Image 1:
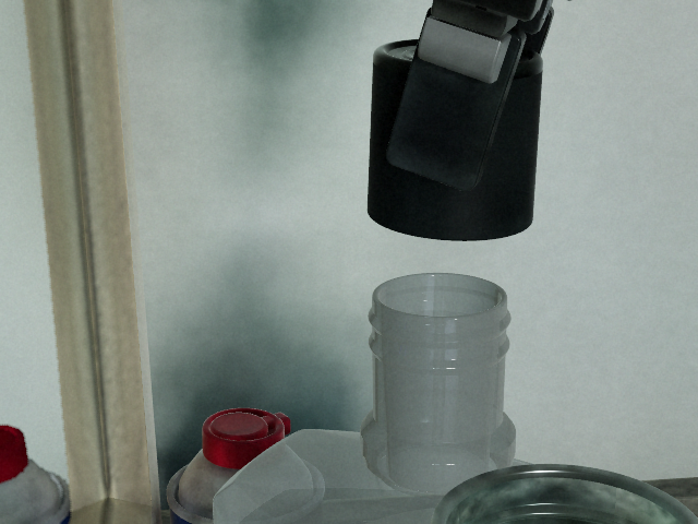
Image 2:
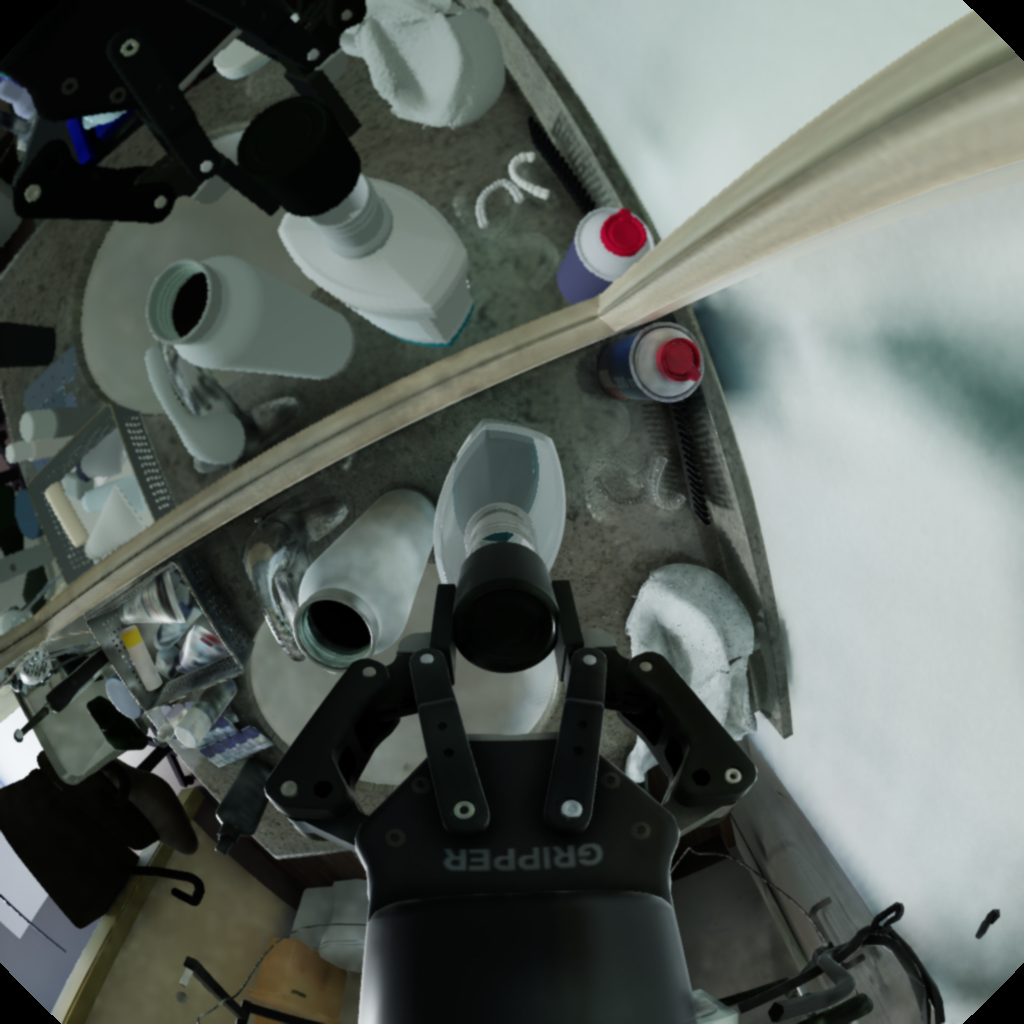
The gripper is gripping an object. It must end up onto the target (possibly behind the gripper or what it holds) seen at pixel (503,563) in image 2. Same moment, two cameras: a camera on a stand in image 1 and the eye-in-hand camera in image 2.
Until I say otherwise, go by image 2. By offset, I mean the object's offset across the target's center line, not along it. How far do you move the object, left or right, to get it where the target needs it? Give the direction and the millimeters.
1 mm right
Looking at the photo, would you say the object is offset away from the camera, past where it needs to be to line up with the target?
Yes
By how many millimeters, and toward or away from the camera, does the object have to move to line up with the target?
2 mm toward the camera.
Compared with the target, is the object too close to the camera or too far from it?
Too far
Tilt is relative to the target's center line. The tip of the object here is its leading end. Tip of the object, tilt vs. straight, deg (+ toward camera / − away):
3°
